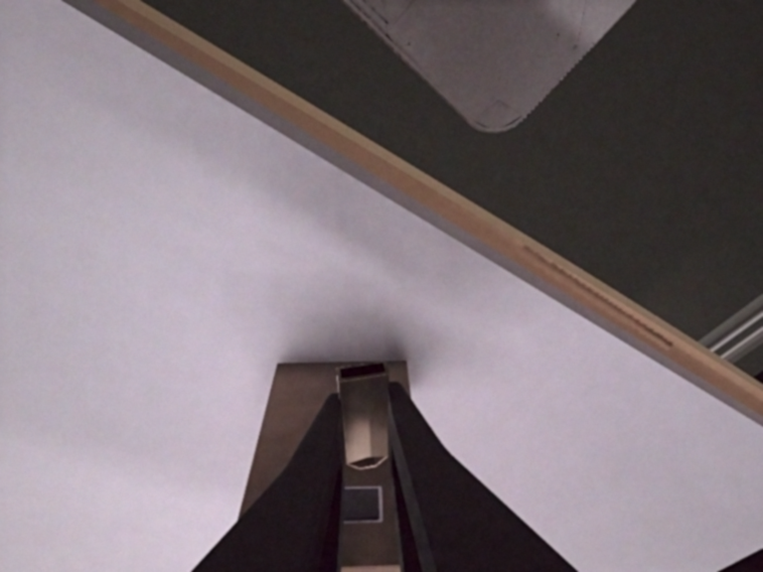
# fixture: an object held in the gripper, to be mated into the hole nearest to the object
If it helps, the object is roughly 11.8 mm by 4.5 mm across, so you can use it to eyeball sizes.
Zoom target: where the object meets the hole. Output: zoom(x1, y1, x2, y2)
zoom(220, 302, 490, 572)
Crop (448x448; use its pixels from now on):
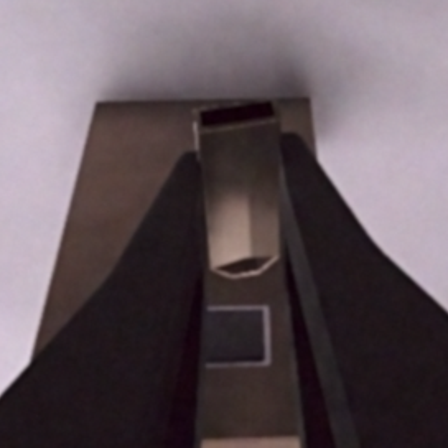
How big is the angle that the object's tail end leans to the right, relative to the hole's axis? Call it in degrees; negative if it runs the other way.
-1
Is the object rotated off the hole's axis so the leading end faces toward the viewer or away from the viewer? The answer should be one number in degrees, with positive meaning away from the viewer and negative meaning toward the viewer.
5
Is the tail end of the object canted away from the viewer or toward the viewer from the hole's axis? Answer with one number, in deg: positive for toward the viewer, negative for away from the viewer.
5
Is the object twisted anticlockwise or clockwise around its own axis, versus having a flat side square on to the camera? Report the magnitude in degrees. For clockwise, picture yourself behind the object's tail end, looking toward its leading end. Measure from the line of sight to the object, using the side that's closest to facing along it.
7° anticlockwise
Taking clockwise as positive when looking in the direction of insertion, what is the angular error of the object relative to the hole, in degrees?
-9°
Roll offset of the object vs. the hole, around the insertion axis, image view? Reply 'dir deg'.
ccw 9
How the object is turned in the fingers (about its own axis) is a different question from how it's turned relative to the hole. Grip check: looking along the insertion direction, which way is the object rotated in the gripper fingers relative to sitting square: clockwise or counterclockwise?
Counterclockwise
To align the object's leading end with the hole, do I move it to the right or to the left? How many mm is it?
5.4 mm left
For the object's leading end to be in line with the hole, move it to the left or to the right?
Left
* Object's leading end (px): [244, 264]
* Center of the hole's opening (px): [216, 335]
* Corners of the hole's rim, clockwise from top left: [170, 310], [263, 308], [265, 362], [165, 365]
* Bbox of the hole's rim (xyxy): [165, 308, 265, 365]
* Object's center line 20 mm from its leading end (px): [240, 191]
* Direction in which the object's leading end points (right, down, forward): [0.01, 0.80, 0.60]
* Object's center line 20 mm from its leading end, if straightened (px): [241, 182]
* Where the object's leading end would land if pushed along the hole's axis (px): [245, 332]
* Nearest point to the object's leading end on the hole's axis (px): [212, 267]
